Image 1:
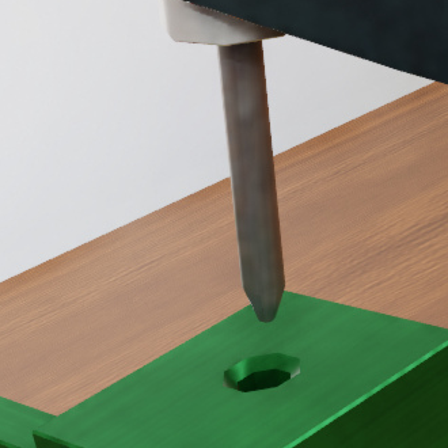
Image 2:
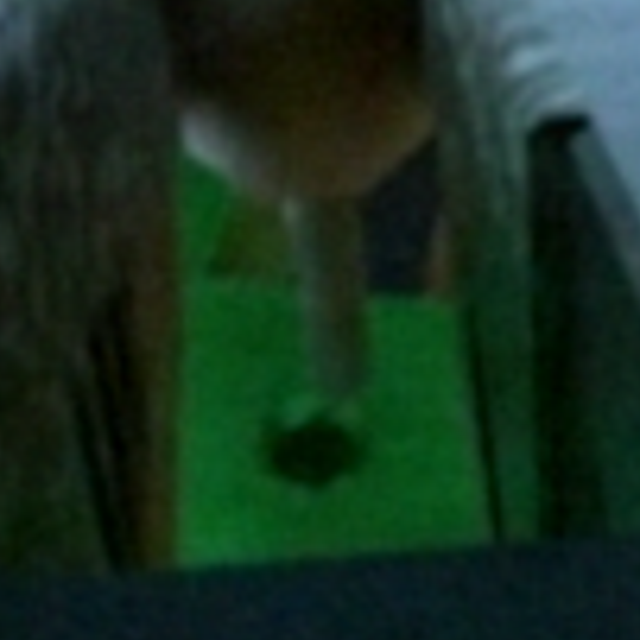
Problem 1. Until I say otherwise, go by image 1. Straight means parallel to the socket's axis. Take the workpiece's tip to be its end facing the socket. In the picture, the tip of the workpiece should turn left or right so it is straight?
right

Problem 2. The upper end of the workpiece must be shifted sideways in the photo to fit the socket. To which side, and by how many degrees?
Left, 5.9°

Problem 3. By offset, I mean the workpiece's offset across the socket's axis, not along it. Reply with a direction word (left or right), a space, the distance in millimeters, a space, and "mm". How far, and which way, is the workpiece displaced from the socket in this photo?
right 1.7 mm

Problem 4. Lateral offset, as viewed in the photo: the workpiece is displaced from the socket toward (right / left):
Right

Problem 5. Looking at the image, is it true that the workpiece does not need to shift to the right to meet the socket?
Yes

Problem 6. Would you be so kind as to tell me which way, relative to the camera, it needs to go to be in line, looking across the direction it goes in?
Toward the camera

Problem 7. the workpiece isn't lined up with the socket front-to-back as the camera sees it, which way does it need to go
forward, toward the camera

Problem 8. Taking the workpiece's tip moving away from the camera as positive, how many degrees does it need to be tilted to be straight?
-2.0°
